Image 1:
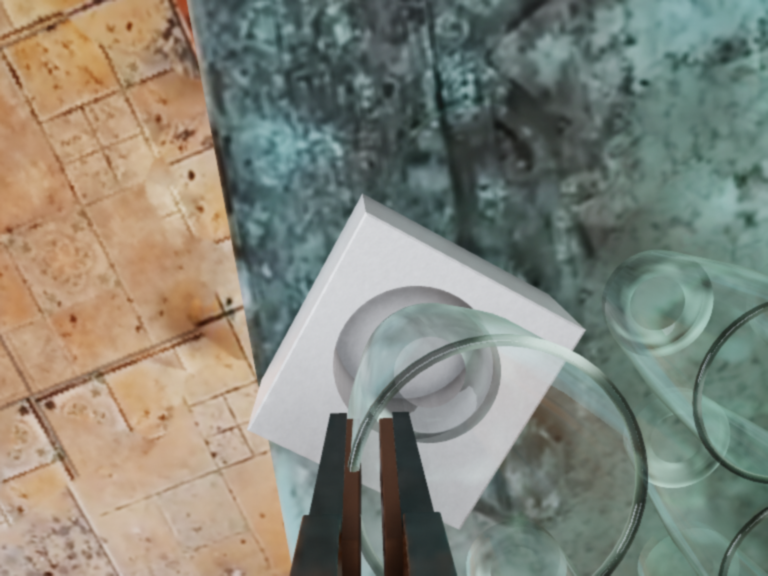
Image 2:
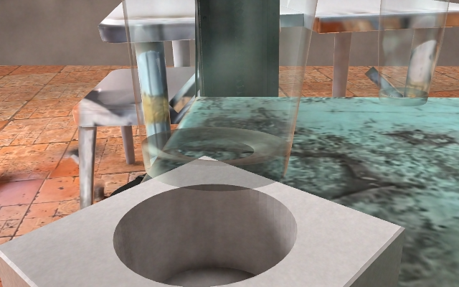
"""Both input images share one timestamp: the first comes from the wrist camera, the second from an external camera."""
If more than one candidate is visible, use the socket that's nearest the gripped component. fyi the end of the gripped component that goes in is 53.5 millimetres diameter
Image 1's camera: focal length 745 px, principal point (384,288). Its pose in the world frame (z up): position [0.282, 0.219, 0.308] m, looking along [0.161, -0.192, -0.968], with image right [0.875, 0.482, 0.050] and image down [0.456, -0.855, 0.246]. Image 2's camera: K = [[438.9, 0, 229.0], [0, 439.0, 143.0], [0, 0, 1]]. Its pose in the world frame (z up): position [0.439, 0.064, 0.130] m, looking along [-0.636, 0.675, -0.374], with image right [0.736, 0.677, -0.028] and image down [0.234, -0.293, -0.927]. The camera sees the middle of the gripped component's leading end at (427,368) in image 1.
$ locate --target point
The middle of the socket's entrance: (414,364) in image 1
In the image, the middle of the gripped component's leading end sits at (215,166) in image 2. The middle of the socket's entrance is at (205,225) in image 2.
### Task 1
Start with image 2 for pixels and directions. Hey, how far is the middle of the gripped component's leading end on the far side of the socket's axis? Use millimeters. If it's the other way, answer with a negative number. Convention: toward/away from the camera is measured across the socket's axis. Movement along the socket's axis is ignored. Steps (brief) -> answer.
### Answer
Image 2: leading end at (215,166), socket at (205,225)
Image 1: leading end at (427,368), socket at (414,364)
Let g be the gap along the axis, d the offset away from image 2's camera, and s the offset to the right in image 2
s ≈ 4.2 mm
In image 2 it looks 18.5 mm out along the axis: 0.84 g + 0.54 d - 0.01 s = 18.5
In image 1 it looks 2.4 mm out along the axis: 0.35 g - 0.93 d - 0.05 s = 2.4
Solving: g = 19.2 mm, d = 4.4 mm
Answer: 4.4
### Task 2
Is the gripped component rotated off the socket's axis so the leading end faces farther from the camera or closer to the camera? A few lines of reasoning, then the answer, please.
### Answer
If it were straight, the gripped component would be seen about 65° from end-on
It's seen about 72° from end-on
Its tail end leans 72 - 65 = 7° farther from the camera, so its leading end points closer to the camera
Answer: Closer
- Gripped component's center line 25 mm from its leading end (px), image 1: (439,386)
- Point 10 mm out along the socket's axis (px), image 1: (416,374)
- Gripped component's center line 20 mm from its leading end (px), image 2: (217,104)
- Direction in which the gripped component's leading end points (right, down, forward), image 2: [-0.04, 0.96, 0.26]
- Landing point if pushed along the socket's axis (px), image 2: (218,217)
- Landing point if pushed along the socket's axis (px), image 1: (421,350)
